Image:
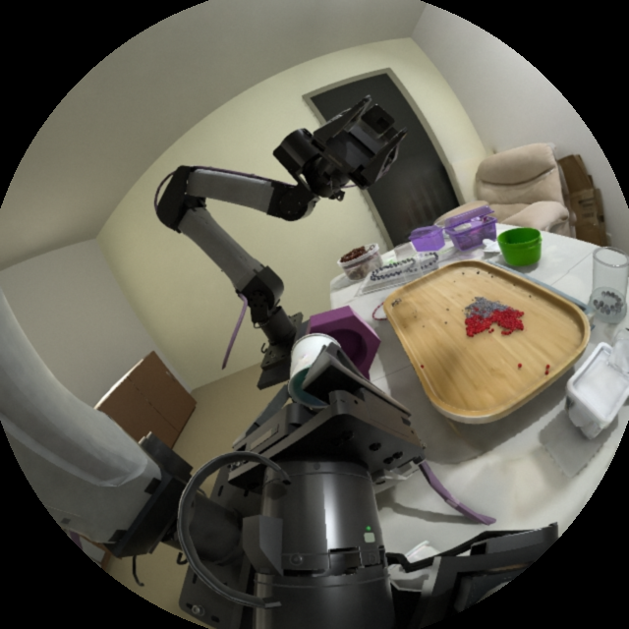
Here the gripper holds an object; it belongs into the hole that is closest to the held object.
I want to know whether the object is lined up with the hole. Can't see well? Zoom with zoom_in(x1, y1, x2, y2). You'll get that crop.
zoom_in(220, 240, 420, 440)
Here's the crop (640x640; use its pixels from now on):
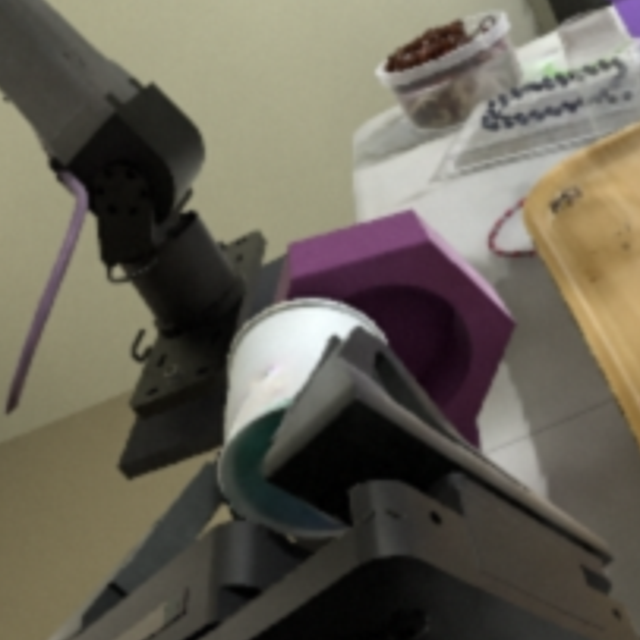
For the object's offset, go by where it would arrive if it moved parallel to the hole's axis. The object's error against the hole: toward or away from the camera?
Toward
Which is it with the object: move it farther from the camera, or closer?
Move it farther from the camera, 5.5 mm.
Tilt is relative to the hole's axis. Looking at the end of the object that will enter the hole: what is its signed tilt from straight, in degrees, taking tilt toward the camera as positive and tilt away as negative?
5°
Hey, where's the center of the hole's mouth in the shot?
(389, 361)
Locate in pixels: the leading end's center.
(309, 368)
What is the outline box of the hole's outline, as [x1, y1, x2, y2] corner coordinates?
[304, 284, 471, 430]
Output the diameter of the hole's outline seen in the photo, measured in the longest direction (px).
170
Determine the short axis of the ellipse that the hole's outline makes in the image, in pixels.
143
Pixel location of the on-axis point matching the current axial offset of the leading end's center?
(391, 367)
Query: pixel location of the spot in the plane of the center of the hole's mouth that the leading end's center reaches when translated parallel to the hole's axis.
(308, 362)
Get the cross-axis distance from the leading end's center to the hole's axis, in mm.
24.6
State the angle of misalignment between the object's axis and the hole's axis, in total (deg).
5
